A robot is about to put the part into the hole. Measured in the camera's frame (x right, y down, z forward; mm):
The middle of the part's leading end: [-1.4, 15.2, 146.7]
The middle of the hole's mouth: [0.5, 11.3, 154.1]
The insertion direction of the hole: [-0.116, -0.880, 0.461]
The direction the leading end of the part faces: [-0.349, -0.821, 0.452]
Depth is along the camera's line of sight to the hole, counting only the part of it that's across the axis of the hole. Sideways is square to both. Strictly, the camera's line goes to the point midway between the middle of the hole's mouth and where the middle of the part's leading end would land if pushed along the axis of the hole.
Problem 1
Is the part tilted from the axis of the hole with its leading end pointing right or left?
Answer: left

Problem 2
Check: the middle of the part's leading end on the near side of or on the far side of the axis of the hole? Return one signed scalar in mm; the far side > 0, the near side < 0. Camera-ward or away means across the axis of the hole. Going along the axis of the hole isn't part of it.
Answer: -4.9

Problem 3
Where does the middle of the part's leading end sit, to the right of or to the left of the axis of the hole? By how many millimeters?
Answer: left, 2.5 mm
